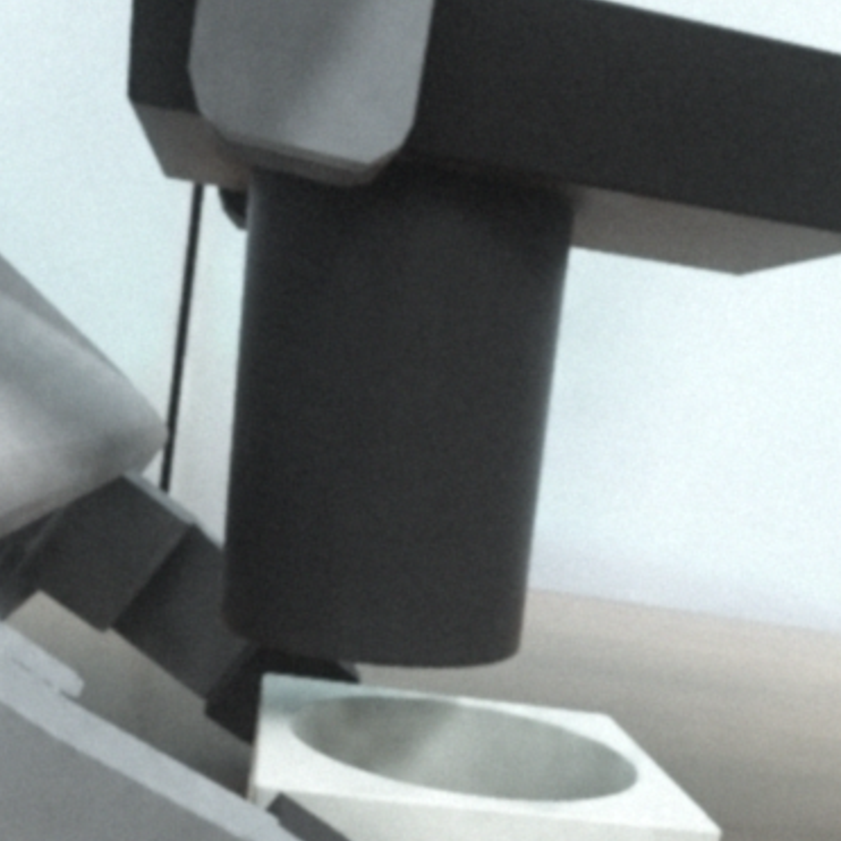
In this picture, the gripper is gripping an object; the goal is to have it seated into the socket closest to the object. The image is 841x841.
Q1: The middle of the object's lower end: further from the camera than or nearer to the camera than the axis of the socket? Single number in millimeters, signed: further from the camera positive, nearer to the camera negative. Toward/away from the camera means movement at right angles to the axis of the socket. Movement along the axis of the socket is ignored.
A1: 7.7

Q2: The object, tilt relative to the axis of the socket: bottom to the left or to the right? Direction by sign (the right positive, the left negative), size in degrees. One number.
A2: 3

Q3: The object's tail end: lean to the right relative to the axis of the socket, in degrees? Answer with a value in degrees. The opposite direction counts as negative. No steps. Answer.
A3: -3

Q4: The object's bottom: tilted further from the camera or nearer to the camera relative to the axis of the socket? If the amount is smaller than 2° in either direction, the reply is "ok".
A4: ok
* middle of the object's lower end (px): (371, 634)
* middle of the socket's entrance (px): (466, 742)
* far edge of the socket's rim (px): (465, 703)
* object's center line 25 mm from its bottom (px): (392, 424)
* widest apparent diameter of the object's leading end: 302 px
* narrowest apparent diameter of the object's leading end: 57 px
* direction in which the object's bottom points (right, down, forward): [-0.13, 0.97, 0.20]
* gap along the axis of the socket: 9.6 mm
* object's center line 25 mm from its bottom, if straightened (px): (402, 426)
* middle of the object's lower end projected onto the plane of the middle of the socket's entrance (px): (360, 710)
